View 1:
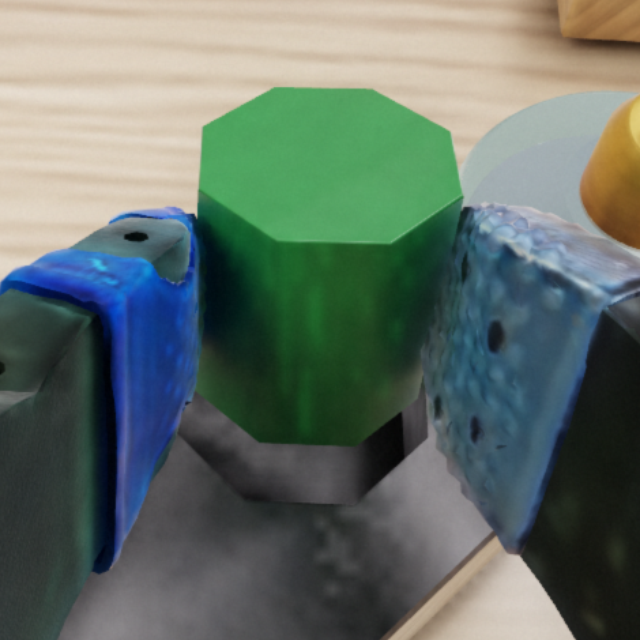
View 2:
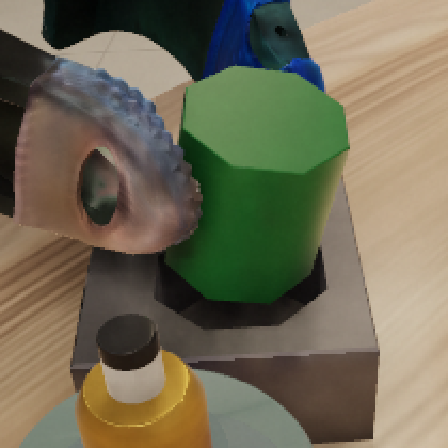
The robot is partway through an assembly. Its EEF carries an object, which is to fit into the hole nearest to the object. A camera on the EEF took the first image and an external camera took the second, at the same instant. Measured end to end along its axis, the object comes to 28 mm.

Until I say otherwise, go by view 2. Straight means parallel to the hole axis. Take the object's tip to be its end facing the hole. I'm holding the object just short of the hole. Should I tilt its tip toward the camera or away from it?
Toward the camera.
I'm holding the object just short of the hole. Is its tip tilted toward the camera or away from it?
Away from the camera.
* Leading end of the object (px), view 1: (304, 363)
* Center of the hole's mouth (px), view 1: (298, 385)
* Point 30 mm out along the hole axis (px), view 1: (324, 236)
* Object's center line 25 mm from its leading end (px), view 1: (324, 183)
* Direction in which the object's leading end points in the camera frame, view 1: [0.03, 0.68, 0.73]
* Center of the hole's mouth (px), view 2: (239, 271)
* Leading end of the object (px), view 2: (237, 247)
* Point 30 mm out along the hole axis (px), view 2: (232, 114)
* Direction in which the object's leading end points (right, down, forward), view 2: [-0.27, 0.59, 0.76]
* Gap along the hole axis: 5 mm
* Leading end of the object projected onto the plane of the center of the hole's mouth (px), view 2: (239, 272)
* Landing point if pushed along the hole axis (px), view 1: (300, 384)
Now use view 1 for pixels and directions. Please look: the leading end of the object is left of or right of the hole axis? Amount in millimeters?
0 mm
